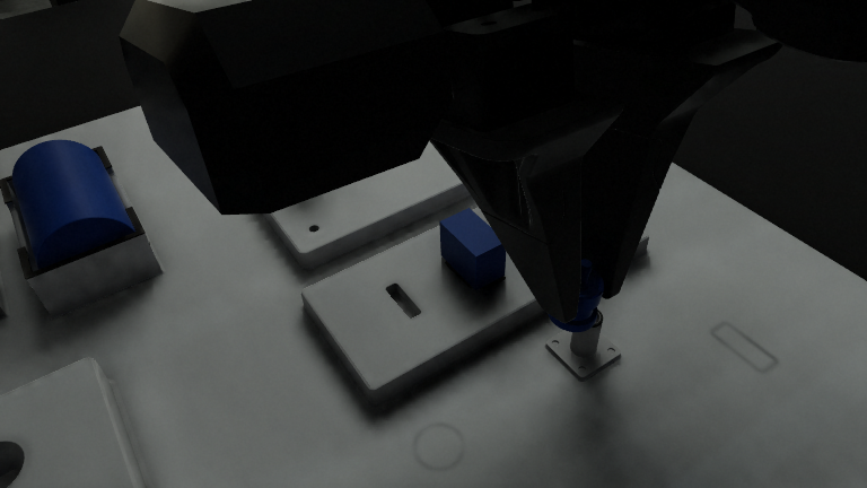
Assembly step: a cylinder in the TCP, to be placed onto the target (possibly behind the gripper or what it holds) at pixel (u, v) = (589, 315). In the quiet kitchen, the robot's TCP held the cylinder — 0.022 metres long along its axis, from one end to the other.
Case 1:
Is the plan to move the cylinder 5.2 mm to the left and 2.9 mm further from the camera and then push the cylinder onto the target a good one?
Not yet. That move goes the wrong way. Tilt the cylinder's back end 5° to the left, pivoting on its lower end. Shift the cylinder 5.2 mm to the right and 2.9 mm further from the camera. Then slide it straight on.
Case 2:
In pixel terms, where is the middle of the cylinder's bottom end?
(571, 314)
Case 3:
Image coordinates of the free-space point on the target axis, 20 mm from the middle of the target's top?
(598, 269)
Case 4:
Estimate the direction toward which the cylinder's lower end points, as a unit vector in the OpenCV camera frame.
[-0.04, 0.71, 0.70]
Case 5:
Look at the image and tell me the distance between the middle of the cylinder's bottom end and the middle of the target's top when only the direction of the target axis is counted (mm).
2.6 mm
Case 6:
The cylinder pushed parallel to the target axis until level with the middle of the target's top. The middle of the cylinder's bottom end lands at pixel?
(570, 319)
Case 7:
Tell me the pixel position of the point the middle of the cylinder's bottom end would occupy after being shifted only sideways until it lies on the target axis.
(590, 310)
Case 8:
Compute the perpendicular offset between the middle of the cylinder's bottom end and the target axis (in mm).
5.9 mm
